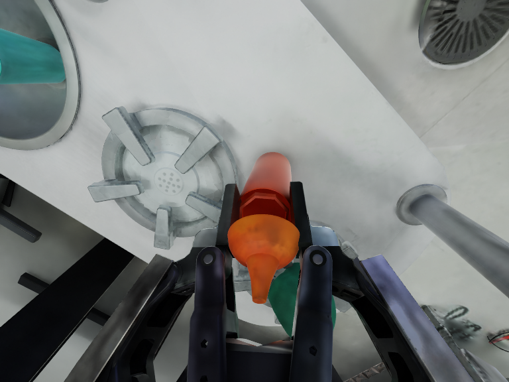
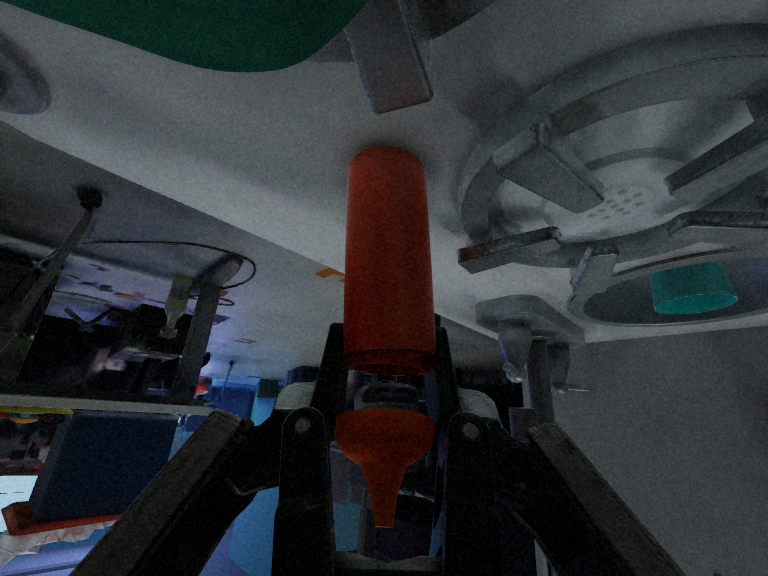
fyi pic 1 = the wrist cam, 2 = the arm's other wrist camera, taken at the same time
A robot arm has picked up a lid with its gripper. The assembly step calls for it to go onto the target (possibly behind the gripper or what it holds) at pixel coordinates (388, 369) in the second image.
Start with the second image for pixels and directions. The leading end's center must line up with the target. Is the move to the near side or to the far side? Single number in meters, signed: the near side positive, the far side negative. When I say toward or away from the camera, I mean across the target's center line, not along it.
0.000
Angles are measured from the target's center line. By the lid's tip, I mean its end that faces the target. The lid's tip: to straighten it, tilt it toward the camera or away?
Toward, by 16°.
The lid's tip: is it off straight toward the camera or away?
Away, by 16°.
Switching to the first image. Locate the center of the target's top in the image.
(263, 218)
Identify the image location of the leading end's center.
(263, 238)
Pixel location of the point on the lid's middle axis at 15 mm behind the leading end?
(263, 266)
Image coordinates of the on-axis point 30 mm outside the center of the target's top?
(261, 255)
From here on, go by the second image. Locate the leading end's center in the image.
(384, 423)
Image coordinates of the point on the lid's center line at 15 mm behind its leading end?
(381, 472)
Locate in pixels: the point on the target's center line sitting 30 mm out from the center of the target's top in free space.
(383, 462)
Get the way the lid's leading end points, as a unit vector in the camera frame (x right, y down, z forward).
[0.05, -0.80, 0.60]
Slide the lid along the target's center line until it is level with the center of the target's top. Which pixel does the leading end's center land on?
(387, 369)
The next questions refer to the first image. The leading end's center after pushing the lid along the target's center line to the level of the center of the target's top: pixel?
(264, 218)
